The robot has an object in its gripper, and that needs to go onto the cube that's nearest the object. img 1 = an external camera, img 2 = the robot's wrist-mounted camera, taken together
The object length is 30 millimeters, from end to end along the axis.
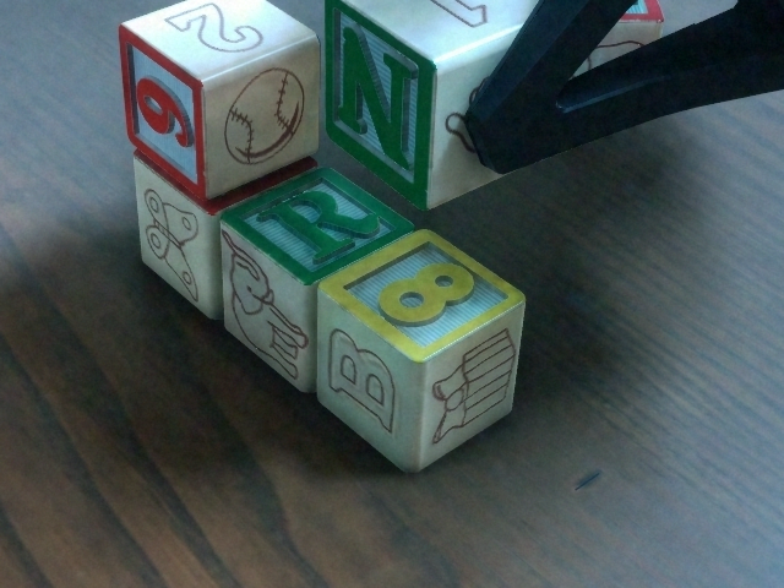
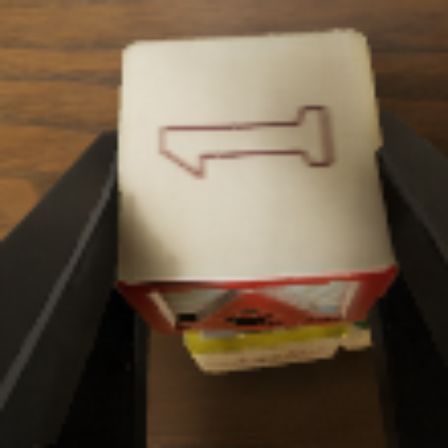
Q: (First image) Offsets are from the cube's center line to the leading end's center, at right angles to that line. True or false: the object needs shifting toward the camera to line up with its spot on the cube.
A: True
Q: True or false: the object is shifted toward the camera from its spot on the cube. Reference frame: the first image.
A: False
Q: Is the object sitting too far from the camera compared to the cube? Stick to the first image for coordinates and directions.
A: Yes
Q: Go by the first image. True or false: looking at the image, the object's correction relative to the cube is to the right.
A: False
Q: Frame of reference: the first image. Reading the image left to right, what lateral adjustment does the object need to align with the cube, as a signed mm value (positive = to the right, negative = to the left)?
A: -1.4 mm
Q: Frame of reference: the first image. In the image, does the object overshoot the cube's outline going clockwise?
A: Yes.
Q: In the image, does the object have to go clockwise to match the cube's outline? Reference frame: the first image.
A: No.
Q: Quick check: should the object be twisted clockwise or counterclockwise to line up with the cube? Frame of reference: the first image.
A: counterclockwise
